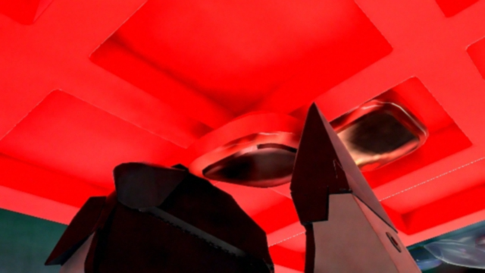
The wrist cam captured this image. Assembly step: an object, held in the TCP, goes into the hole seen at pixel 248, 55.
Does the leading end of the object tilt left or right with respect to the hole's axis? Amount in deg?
0°

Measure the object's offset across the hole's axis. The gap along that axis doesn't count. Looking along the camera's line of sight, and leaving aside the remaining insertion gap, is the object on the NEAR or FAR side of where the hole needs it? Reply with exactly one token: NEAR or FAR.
FAR

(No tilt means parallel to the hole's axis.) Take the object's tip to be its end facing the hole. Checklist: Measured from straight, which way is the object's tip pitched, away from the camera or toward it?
The tip is pitched 13° toward the camera.

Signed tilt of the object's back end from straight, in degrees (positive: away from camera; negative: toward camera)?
+13°
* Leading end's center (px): [262, 138]
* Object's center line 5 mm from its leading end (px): [265, 155]
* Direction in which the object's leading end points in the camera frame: [-0.14, -0.91, 0.39]
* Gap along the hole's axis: 6 mm
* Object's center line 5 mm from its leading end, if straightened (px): [264, 153]
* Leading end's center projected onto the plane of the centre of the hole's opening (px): [259, 122]
